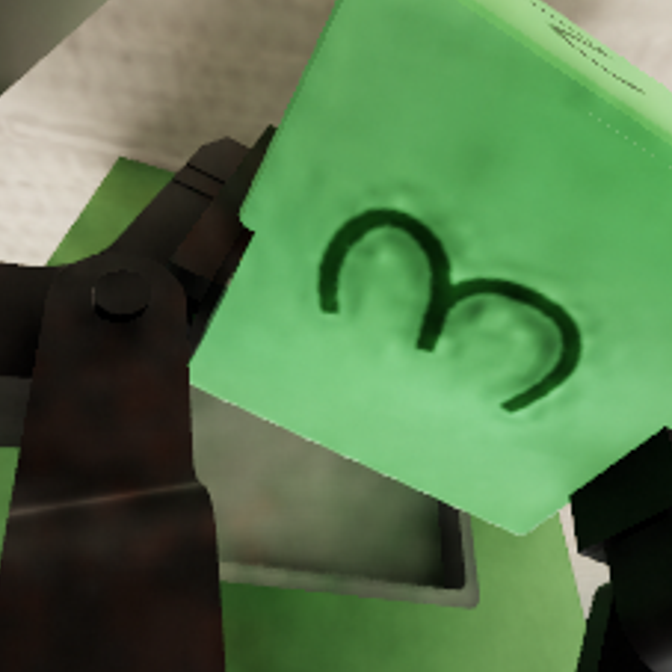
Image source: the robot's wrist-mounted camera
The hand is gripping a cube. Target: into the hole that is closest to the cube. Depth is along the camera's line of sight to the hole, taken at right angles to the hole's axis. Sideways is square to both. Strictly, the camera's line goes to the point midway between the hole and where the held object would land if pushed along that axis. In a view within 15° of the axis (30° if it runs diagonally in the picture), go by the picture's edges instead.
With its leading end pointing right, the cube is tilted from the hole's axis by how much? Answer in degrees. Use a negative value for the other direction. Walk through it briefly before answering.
Leading end at (378,322)
50 mm back along its center line: (517,159)
If it were straight, that would be at (490,156)
The difference has a component of 24.5 px right
At about 5.72 px/mm, that's 24.5 / 5.72 = 4.3 mm
Its rear end leans asin(4.3 / 50) = 5° that way, so its leading end points left
Answer: -5
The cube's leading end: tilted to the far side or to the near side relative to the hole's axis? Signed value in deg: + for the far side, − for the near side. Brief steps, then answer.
If it were straight, the cube would be seen about 42° from end-on
It's seen about 50° from end-on
Its rear end leans 50 - 42 = 8° to the far side, so its leading end points to the near side
Answer: -8
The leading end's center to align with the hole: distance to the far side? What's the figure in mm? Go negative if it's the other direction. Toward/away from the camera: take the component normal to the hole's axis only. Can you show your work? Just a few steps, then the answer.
Leading end at (378,322), hole at (321,403)
Gap along the axis ≈ 30.0 mm
Pushed straight in, it lands at (334,387)
Its miss has a component of 19.8 px to the far side
Scale that way ≈ 3.5 px/mm
Offset = 19.8 / 3.5 = 5.7 mm
Answer: -5.7
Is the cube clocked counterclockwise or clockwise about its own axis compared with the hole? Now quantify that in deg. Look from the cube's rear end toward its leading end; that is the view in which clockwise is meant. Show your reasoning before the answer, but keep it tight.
Across its leading end, its midline runs from (239,250) to (503,386)
Matched to the hole, that would run from (232,268) to (499,366)
So it's rolled about 10° clockwise
Answer: Clockwise, 10 degrees
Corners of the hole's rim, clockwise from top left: (212,261), (438,321), (467,591), (112,548)
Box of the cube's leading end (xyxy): [164, 174, 520, 542]
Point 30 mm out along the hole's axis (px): (366,337)
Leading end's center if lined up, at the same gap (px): (366,337)
